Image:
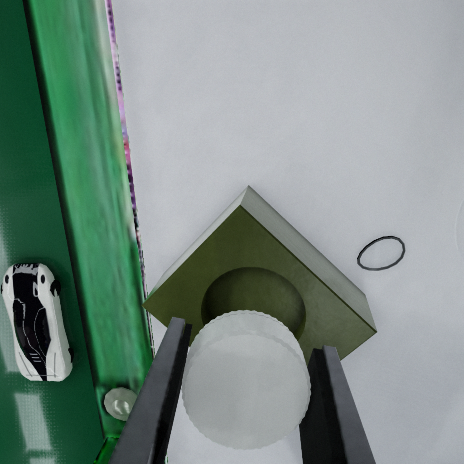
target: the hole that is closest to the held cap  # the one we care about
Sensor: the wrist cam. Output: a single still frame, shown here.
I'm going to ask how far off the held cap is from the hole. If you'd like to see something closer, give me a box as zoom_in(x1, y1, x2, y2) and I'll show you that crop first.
zoom_in(120, 204, 380, 464)
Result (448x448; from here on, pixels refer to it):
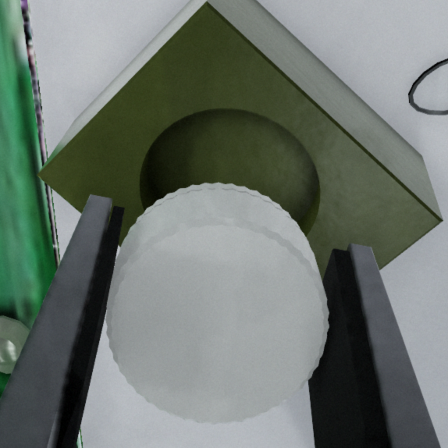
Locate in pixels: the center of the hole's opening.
(228, 192)
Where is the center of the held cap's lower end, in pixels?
(215, 276)
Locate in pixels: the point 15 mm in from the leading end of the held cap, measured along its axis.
(216, 315)
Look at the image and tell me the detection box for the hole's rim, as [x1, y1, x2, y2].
[139, 108, 320, 269]
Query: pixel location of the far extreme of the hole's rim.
(214, 268)
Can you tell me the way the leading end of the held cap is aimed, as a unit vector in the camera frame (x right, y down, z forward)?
[0.01, -0.16, 0.99]
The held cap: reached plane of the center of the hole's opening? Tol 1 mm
No
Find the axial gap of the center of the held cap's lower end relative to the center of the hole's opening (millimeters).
33.6 mm
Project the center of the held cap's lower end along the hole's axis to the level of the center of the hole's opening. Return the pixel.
(230, 192)
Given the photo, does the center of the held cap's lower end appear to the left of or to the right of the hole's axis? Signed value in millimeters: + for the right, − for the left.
0.4
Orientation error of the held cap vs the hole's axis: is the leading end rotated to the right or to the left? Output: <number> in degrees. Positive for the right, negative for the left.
-6
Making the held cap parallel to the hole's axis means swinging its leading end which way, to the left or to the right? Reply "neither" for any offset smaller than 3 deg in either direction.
Right
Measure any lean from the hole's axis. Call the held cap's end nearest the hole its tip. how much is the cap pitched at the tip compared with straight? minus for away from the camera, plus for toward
-10°
